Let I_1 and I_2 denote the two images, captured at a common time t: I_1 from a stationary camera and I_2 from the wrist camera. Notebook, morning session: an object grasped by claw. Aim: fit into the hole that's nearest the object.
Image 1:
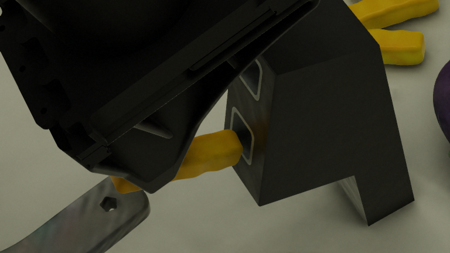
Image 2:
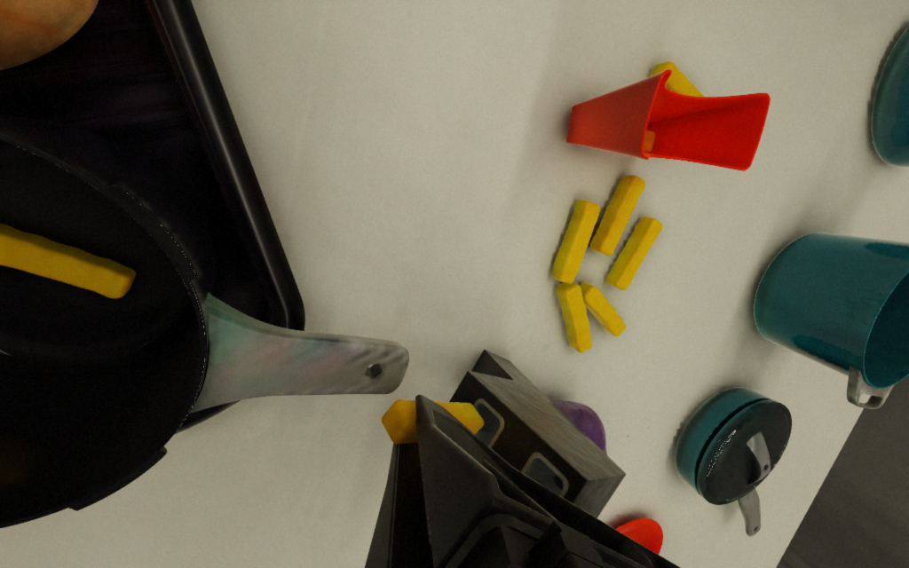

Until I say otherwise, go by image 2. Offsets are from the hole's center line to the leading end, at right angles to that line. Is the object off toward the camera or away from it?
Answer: away

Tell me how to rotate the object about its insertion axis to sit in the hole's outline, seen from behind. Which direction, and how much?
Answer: Counterclockwise, 11 degrees

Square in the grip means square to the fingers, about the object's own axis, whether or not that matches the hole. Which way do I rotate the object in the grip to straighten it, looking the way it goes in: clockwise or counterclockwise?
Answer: counterclockwise

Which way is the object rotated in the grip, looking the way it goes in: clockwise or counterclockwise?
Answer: clockwise

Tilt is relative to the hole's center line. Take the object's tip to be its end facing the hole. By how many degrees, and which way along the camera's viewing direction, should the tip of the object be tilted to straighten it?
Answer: 4° toward the camera

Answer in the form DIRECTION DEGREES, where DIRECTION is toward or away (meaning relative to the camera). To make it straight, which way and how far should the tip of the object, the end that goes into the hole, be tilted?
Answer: toward 4

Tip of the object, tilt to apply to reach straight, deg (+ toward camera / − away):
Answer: 4°

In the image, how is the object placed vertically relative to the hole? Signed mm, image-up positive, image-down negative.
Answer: +2 mm

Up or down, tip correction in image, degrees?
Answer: Down 2°

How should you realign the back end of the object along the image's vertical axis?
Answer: Tilt it up
